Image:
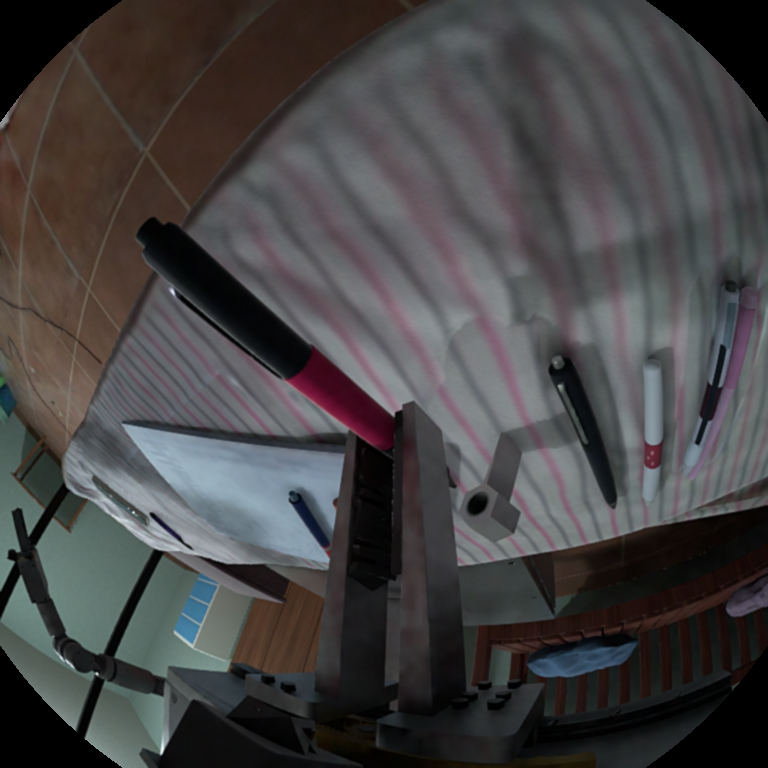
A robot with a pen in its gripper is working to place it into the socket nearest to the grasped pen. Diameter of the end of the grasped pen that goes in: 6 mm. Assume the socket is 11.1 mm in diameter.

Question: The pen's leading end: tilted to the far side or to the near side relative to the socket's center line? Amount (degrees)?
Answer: 21 deg to the far side

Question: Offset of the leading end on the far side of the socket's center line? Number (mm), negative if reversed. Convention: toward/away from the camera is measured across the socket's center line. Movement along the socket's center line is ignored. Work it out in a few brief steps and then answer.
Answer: Leading end at [454, 486], socket at [477, 503]
Gap along the axis ≈ 17.6 mm
Pushed straight in, it lands at [477, 503]
Its miss has a component of 0.3 px to the far side
Scale that way ≈ 1.49 px/mm
Offset = 0.3 / 1.49 = 0.2 mm
Final answer: 0.2

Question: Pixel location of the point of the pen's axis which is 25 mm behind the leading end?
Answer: [428, 466]

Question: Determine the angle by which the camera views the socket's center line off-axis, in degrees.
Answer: 45

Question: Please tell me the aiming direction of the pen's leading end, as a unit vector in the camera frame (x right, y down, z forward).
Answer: [0.56, 0.54, 0.63]

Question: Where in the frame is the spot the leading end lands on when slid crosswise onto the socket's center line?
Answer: [454, 486]
